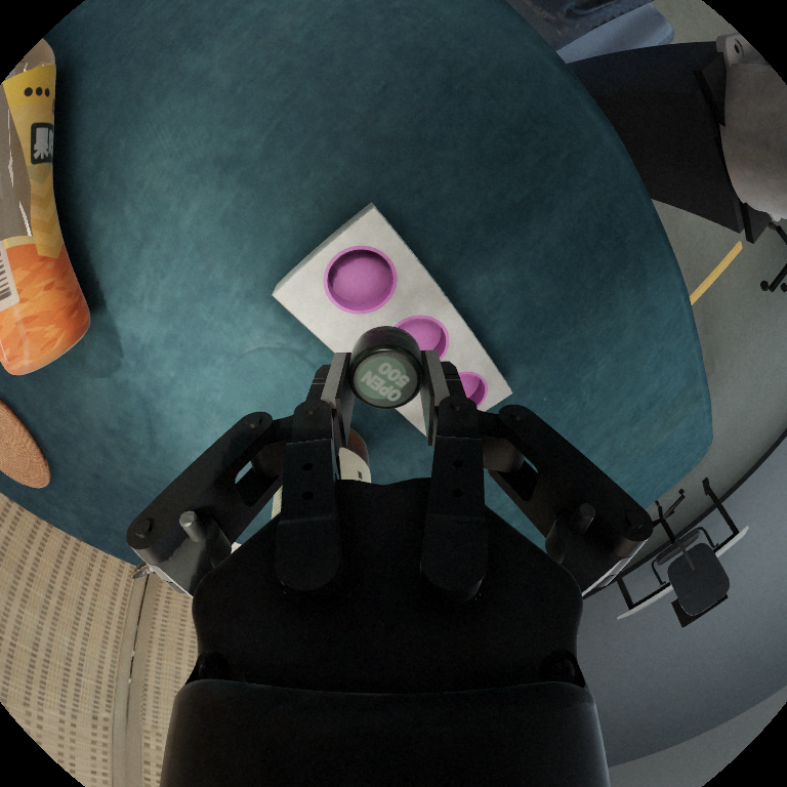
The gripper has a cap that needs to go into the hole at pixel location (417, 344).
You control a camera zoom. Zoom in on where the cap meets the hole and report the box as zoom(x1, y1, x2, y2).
zoom(230, 200, 460, 430)
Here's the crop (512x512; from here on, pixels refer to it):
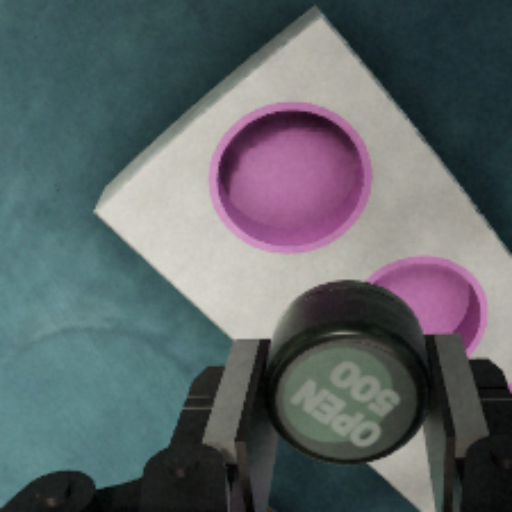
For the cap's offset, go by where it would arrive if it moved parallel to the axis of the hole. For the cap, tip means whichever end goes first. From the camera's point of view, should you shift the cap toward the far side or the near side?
The far side
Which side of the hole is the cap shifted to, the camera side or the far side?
The camera side, 22.4 mm.
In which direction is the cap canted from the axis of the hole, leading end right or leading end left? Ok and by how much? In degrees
6° right
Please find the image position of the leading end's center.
(348, 349)
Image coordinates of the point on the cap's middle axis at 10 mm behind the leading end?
(348, 375)
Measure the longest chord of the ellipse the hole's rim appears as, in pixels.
130
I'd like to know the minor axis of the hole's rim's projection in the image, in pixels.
109
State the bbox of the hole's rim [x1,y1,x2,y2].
[353, 263, 480, 375]
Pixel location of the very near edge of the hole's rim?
(402, 266)
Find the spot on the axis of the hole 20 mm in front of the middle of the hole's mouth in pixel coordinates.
(434, 365)
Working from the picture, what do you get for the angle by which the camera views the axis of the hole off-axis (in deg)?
32
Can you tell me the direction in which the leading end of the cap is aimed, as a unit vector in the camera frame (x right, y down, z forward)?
[-0.01, -0.58, 0.82]
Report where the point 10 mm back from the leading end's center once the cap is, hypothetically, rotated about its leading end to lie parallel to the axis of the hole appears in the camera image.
(354, 378)
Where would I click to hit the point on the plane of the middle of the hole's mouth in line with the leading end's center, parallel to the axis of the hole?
(330, 264)
